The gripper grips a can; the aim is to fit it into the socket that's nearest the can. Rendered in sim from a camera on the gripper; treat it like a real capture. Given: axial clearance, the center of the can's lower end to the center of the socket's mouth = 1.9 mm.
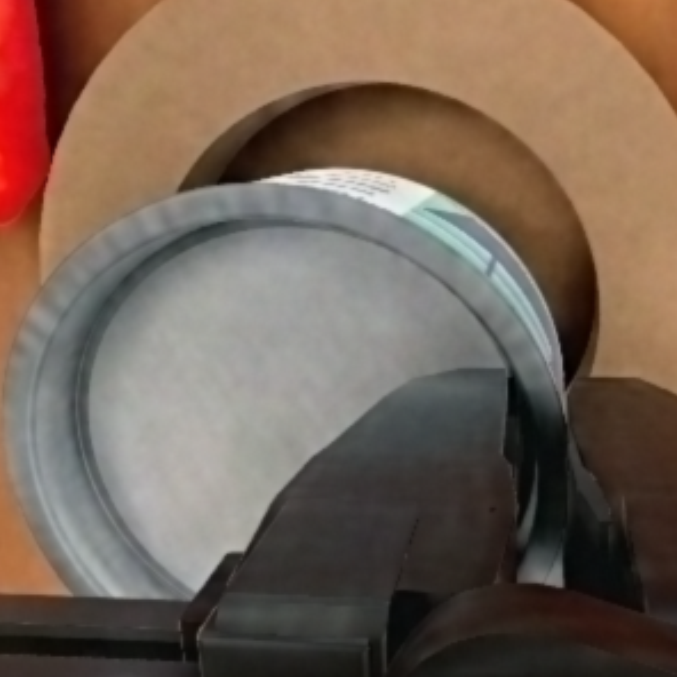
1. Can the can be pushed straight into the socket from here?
No. Move the can 3.5 mm right and 10.1 mm up in the image. Then push it straight in.
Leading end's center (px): [351, 381]
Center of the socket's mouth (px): [374, 315]
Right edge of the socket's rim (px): [600, 319]
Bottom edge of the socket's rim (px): [384, 516]
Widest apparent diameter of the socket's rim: 454 px
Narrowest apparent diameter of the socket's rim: 424 px
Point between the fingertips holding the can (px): [541, 454]
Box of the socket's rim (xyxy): [154, 82, 598, 515]
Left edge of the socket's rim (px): [156, 311]
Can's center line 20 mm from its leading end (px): [312, 434]
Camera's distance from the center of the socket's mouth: 12.0 cm
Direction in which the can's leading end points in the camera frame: [0.07, -0.28, 0.96]
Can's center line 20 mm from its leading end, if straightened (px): [312, 434]
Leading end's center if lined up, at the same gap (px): [371, 318]
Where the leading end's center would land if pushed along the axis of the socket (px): [354, 377]
